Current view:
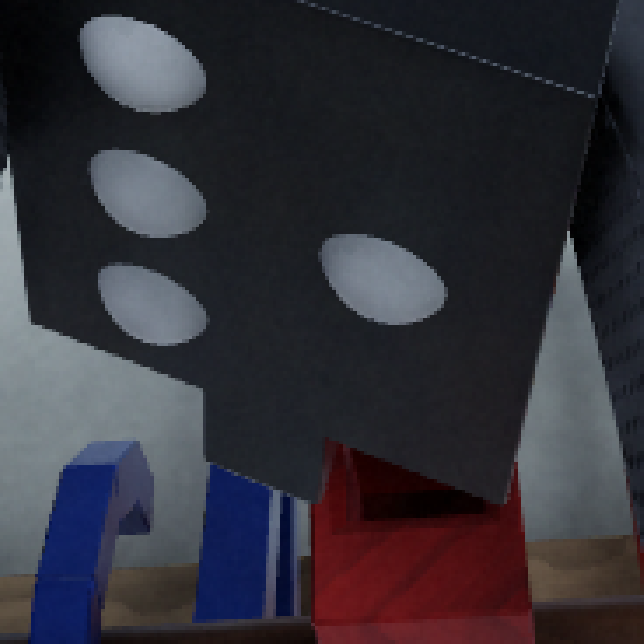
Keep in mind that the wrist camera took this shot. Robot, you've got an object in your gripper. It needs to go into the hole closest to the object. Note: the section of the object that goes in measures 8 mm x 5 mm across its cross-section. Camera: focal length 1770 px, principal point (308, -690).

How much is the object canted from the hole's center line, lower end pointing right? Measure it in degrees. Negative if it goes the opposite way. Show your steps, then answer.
Lower end at (272, 462)
30 mm back along its center line: (283, 227)
If it were straight, that would be at (206, 238)
The difference has a component of 77.6 px right
At about 18.28 px/mm, that's 77.6 / 18.28 = 4.2 mm
Its top leans asin(4.2 / 30) = 8° that way, so its lower end points left
So: -8
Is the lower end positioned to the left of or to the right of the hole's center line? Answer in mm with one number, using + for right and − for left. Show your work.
Lower end at (272, 462), hole at (412, 459)
Gap along the axis ≈ 4.2 mm
Pushed straight in, it lands at (280, 487)
Its miss has a component of 135.0 px left
Scale that way ≈ 15.12 px/mm
Offset = 135.0 / 15.12 = 8.9 mm
So: -8.9
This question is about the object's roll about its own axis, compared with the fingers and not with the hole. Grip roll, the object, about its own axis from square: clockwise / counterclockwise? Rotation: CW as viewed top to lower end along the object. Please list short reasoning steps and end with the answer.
Across its lower end, its midline runs from (222, 442) to (323, 482)
Square in the fingers, that would run from (219, 461) to (326, 462)
So it's rolled about 19° clockwise
So: clockwise
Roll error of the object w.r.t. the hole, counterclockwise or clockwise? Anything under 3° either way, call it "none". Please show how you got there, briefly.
Across its lower end, its midline runs from (222, 442) to (323, 482)
Matched to the hole, that would run from (219, 462) to (326, 461)
So it's rolled about 20° clockwise
So: clockwise
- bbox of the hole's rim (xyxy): [336, 397, 492, 524]
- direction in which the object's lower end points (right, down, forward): [-0.03, 0.81, 0.58]
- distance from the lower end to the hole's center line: 9.0 mm
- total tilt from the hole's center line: 8°
